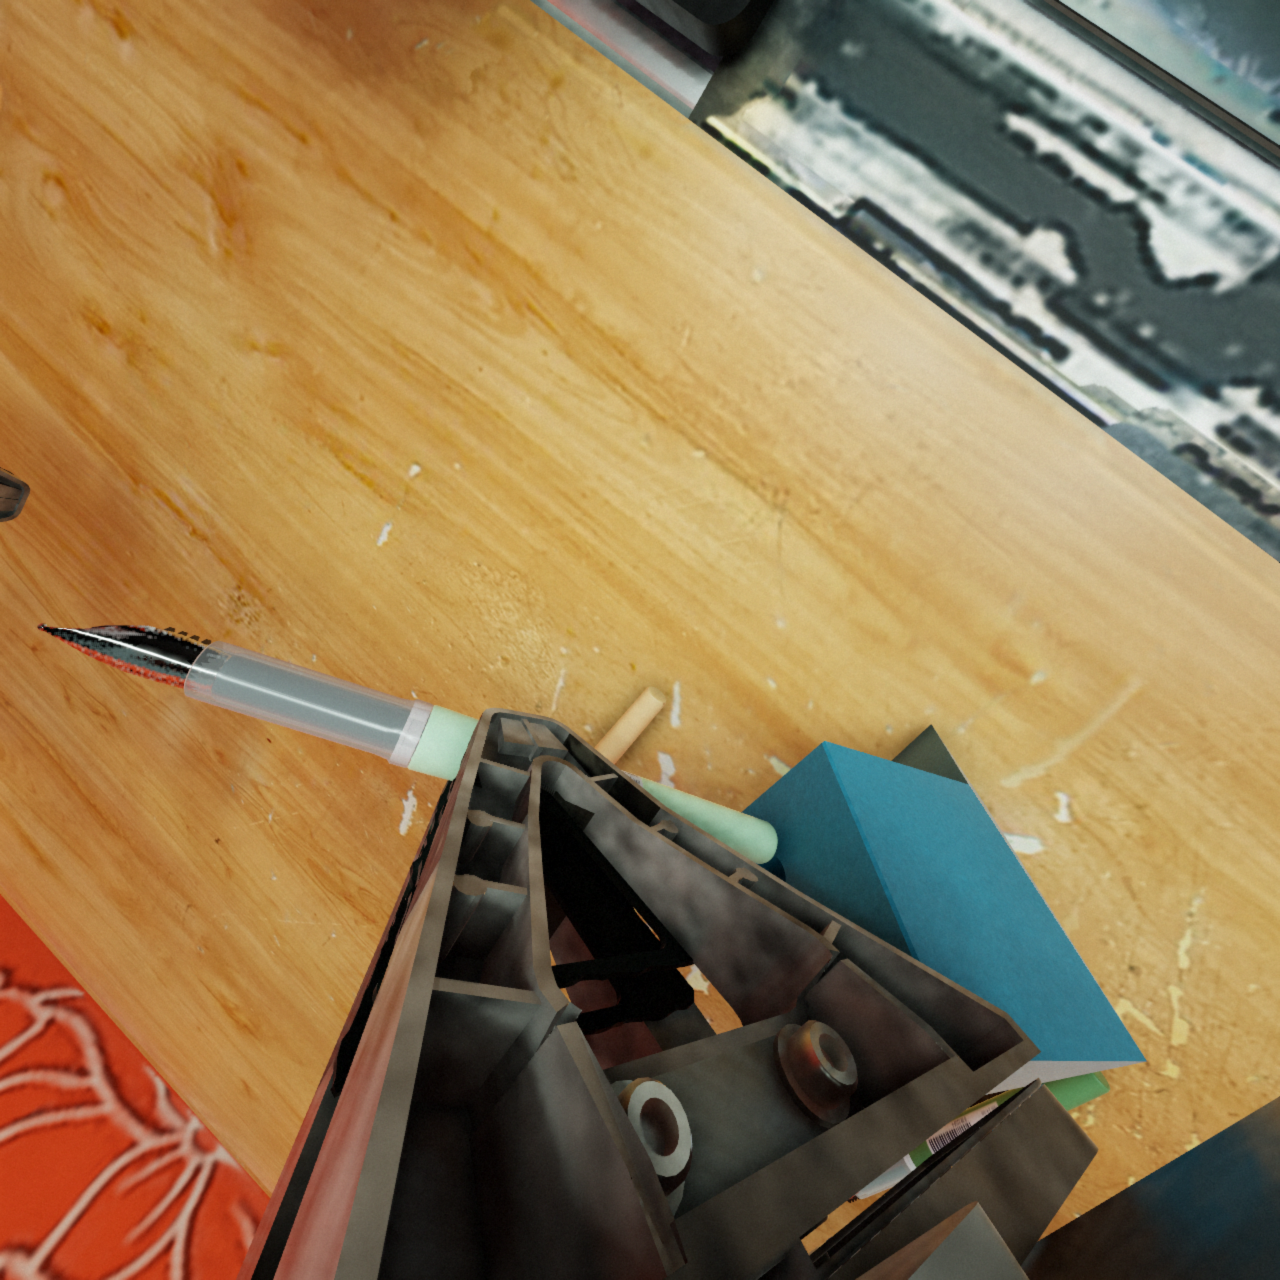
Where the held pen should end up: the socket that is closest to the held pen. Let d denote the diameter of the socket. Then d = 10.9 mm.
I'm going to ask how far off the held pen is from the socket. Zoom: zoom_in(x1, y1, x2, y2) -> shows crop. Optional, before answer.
zoom_in(650, 730, 840, 920)
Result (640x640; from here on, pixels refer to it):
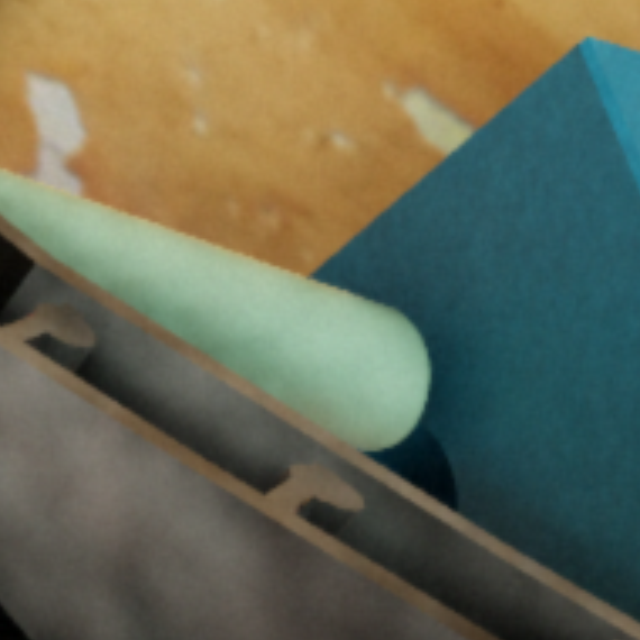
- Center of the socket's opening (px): (401, 506)
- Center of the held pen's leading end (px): (388, 381)
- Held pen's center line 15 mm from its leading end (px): (211, 326)
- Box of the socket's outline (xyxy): [350, 418, 457, 597]
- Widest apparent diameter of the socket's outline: 179 px
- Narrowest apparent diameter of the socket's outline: 107 px
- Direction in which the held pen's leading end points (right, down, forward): [0.86, 0.38, 0.35]
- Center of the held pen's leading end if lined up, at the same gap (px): (376, 502)
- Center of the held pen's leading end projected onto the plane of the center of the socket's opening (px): (413, 386)
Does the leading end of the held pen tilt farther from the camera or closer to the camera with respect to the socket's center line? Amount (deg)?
2 degrees farther
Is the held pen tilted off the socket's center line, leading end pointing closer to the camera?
No
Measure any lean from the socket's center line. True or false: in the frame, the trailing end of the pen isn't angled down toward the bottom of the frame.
True
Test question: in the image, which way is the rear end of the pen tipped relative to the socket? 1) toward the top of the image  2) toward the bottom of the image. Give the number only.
1
